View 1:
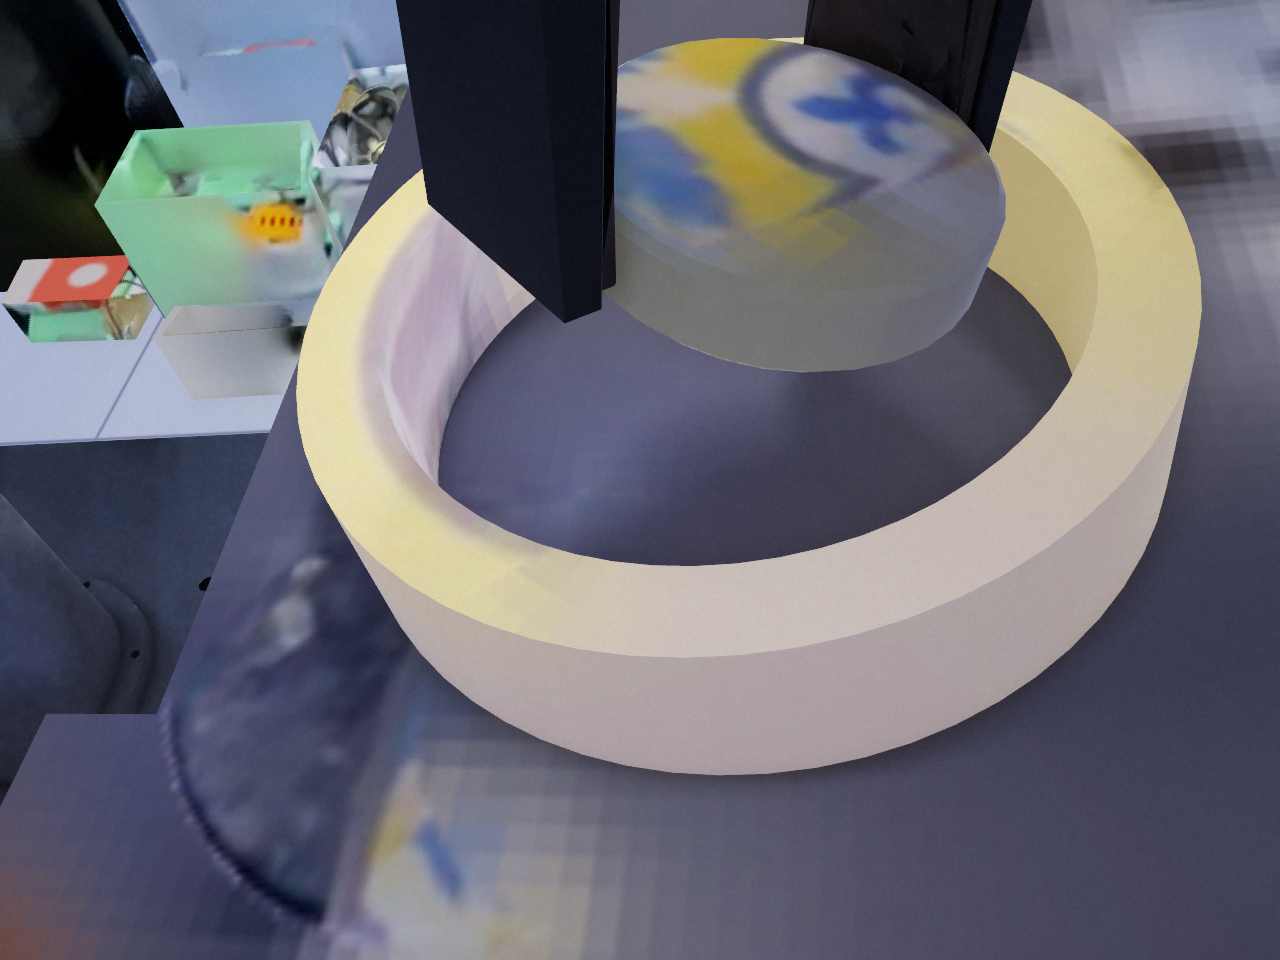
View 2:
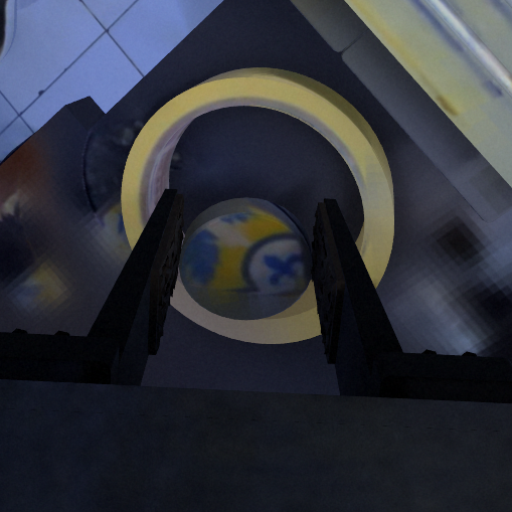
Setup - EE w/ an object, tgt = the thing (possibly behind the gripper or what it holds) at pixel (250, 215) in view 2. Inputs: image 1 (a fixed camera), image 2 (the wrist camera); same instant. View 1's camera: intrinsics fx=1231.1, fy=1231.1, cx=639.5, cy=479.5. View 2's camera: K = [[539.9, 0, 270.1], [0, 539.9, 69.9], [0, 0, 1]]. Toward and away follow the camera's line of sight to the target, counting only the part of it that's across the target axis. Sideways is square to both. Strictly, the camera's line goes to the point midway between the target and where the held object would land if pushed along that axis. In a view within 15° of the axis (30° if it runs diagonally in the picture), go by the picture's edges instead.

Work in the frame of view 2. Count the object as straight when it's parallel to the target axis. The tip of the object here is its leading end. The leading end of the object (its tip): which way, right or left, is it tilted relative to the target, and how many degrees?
Left, 17°
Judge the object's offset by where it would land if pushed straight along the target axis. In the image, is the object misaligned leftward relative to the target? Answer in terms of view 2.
No
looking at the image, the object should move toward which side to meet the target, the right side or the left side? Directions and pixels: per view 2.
the left side
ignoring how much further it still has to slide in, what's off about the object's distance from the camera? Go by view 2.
it's too far
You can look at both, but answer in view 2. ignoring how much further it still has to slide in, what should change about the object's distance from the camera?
make it closer
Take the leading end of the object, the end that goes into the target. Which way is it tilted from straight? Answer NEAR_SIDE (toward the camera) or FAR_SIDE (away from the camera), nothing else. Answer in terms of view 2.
NEAR_SIDE
